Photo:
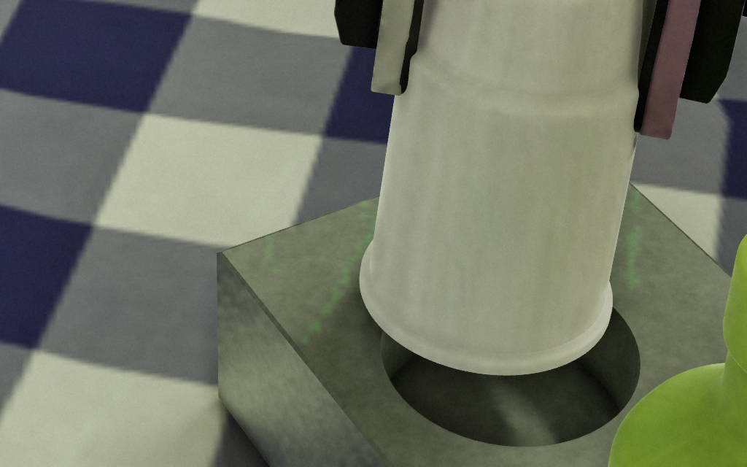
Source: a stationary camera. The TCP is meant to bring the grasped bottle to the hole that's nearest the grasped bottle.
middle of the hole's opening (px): (510, 350)
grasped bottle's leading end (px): (485, 292)
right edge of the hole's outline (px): (640, 367)
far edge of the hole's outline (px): (520, 265)
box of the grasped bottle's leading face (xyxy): [359, 216, 610, 376]
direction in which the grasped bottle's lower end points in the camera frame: [-0.10, 0.79, 0.60]
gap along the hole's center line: 0.6 cm
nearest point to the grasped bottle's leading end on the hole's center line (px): (513, 325)
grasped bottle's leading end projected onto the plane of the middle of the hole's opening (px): (482, 317)
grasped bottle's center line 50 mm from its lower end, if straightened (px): (512, 57)

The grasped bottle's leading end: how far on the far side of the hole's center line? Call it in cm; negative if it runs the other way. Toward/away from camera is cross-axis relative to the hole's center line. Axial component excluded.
0.8

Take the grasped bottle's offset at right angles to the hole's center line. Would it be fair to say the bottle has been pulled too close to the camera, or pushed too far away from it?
pushed

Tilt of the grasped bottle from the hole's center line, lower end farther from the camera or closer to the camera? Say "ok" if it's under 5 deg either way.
ok

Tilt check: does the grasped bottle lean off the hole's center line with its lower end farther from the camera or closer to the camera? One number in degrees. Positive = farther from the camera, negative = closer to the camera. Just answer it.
-4
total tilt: 5 deg
